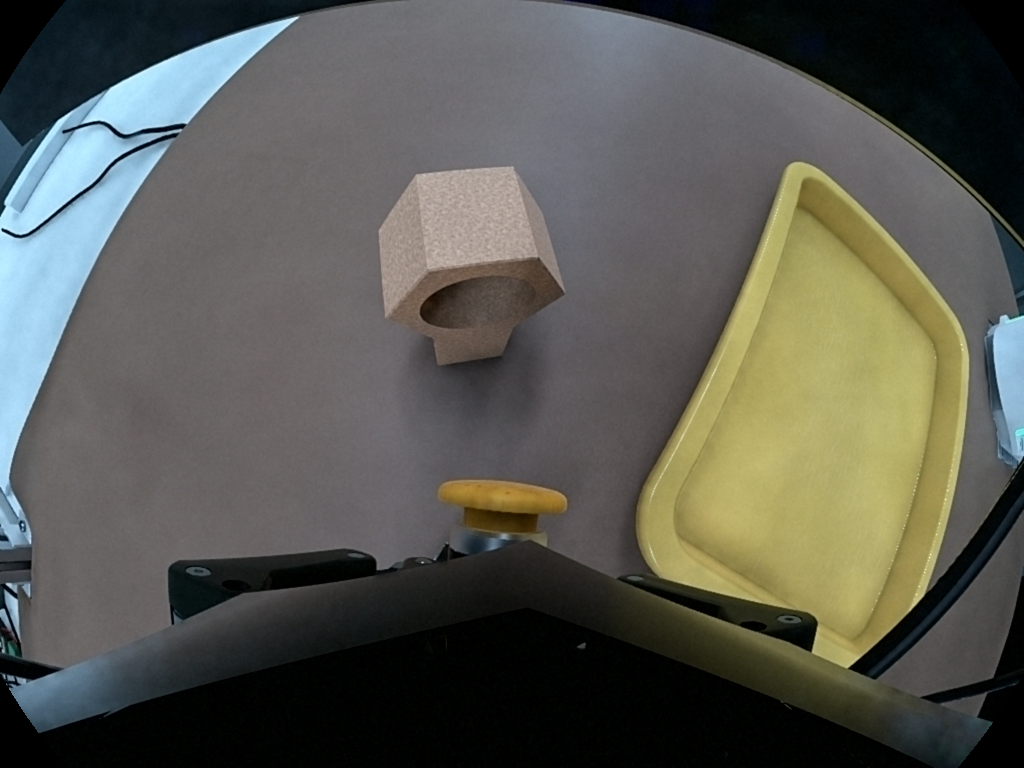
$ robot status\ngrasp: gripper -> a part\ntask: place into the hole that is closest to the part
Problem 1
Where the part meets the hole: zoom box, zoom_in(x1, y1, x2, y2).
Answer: zoom_in(230, 70, 720, 560)
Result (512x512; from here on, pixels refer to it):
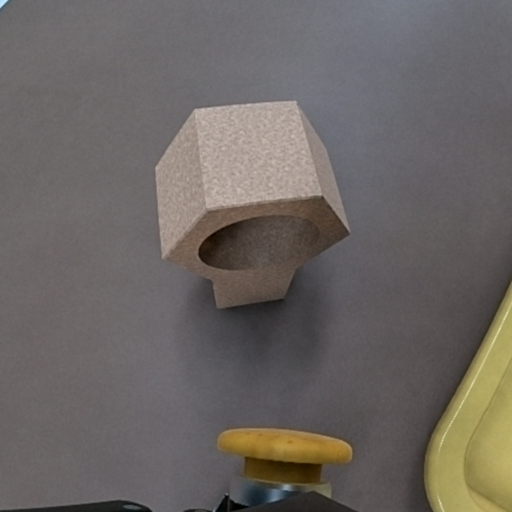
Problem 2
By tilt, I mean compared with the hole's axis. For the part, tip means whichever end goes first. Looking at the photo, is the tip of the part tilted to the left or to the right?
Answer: To the right.
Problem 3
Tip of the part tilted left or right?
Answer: Right
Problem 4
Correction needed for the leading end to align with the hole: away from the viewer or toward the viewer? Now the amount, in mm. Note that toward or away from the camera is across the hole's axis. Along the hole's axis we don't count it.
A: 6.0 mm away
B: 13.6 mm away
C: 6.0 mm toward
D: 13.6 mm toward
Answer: B
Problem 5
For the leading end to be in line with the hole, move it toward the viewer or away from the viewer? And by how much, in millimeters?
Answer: Away, 13.6 mm
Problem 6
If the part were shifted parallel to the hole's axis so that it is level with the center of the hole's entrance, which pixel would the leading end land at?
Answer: [248, 230]
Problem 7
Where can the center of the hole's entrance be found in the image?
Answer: [259, 245]
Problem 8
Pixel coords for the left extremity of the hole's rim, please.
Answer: [199, 257]
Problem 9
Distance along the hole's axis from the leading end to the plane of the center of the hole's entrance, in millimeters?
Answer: 64.6 mm
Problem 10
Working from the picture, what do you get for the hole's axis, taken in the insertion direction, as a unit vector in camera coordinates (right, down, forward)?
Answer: [-0.20, -0.96, 0.22]
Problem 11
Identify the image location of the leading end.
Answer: [286, 429]
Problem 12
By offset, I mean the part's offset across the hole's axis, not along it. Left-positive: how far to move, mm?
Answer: -2.7 mm
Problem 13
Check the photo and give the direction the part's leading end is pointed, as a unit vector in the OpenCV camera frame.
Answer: [0.09, -0.97, 0.22]
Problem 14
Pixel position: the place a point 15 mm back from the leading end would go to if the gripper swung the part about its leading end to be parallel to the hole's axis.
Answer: [296, 479]
